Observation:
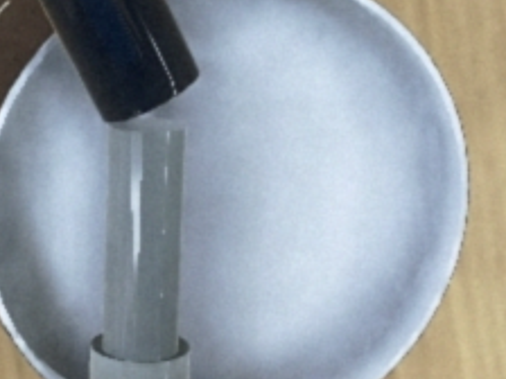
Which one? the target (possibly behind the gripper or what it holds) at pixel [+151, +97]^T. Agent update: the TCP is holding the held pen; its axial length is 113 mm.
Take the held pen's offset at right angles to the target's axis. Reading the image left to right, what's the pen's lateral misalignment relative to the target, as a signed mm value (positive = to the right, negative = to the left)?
-2 mm
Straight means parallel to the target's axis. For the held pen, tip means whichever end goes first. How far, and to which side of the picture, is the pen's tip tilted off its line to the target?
28° to the right
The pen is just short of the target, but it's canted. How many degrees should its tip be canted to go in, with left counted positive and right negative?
+28°
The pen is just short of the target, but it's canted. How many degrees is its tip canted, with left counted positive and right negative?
-28°
